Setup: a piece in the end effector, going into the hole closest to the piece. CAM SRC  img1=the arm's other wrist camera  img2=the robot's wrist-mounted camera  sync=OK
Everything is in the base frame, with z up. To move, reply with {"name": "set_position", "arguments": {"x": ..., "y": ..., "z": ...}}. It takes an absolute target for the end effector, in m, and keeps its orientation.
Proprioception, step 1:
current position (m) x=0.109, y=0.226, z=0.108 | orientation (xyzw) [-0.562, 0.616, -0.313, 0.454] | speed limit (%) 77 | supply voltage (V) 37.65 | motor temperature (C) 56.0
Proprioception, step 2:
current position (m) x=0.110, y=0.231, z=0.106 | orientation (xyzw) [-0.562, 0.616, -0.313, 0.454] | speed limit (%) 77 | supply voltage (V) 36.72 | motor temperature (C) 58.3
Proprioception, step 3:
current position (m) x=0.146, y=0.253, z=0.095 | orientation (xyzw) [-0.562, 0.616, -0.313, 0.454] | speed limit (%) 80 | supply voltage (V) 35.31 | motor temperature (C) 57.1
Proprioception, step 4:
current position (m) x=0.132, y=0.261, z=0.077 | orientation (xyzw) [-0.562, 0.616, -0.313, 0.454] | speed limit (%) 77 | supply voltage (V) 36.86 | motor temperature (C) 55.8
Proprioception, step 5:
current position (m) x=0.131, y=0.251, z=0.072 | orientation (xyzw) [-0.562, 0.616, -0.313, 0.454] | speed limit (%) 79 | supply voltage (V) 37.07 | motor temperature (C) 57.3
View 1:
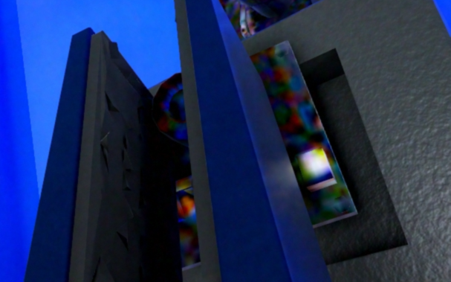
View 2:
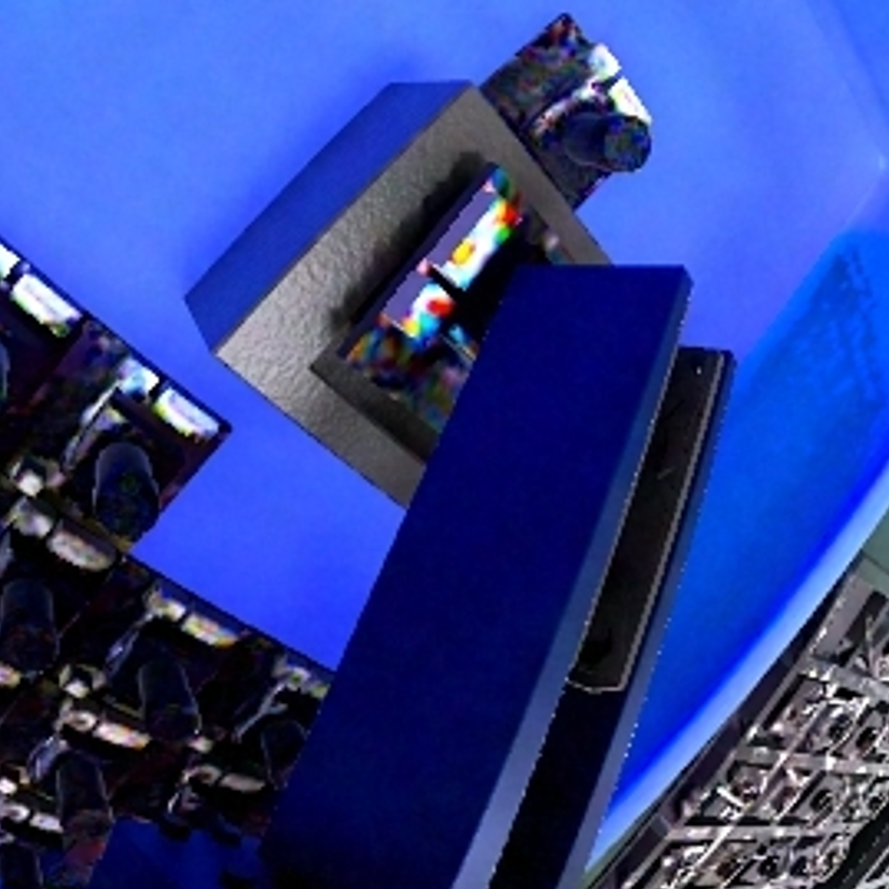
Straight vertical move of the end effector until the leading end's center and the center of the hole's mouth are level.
{"name": "set_position", "arguments": {"x": 0.131, "y": 0.251, "z": 0.067}}
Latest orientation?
[-0.562, 0.616, -0.313, 0.454]
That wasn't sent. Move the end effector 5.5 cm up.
{"name": "set_position", "arguments": {"x": 0.131, "y": 0.251, "z": 0.127}}
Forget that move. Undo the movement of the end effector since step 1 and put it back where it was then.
{"name": "set_position", "arguments": {"x": 0.109, "y": 0.226, "z": 0.108}}
